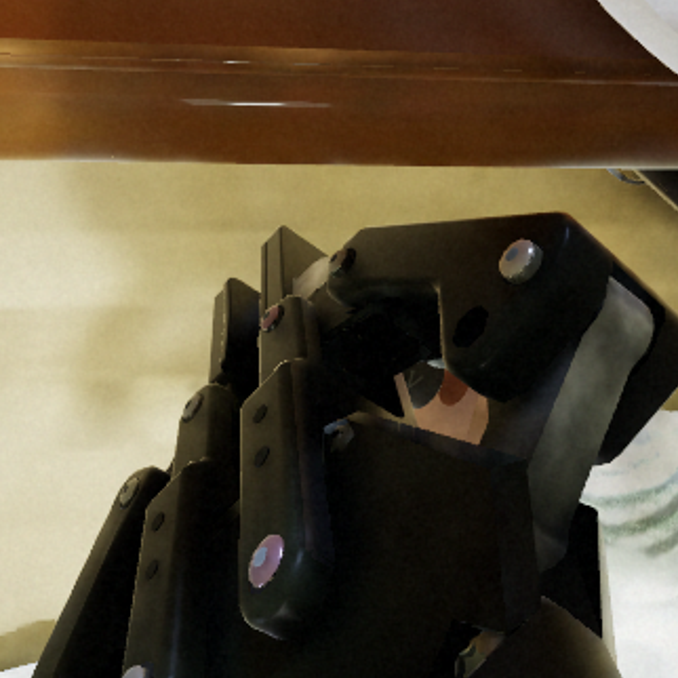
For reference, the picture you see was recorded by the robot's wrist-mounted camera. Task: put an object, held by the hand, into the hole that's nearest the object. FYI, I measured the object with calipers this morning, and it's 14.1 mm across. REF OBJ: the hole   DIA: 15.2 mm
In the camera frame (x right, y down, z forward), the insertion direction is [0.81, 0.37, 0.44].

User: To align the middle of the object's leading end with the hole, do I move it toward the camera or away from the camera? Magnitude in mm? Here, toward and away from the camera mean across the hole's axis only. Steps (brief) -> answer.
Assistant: Leading end at (430, 387), hole at (455, 377)
Gap along the axis ≈ 7.9 mm
Pushed straight in, it lands at (454, 395)
Its miss has a component of 5.5 px toward the camera
Scale that way ≈ 2.07 px/mm
Offset = 5.5 / 2.07 = 2.7 mm
So: 2.7 mm away
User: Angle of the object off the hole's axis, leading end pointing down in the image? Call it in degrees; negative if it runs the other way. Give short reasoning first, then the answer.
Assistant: Leading end at (430, 387)
10 mm back along its center line: (401, 368)
If it were straight, that would be at (398, 376)
The difference has a component of 8.0 px up in the image
At about 4.02 px/mm, that's 8.0 / 4.02 = 2.0 mm
Its back end leans asin(2.0 / 10) = 12° that way, so its leading end points down in the image
So: +12
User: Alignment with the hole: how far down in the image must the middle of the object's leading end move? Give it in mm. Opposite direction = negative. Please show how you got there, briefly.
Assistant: Leading end at (430, 387), hole at (455, 377)
Gap along the axis ≈ 7.9 mm
Pushed straight in, it lands at (454, 395)
Its miss has a component of 17.3 px down in the image
Scale that way ≈ 3.85 px/mm
Offset = 17.3 / 3.85 = 4.5 mm
So: -4.5
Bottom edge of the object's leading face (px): (417, 411)
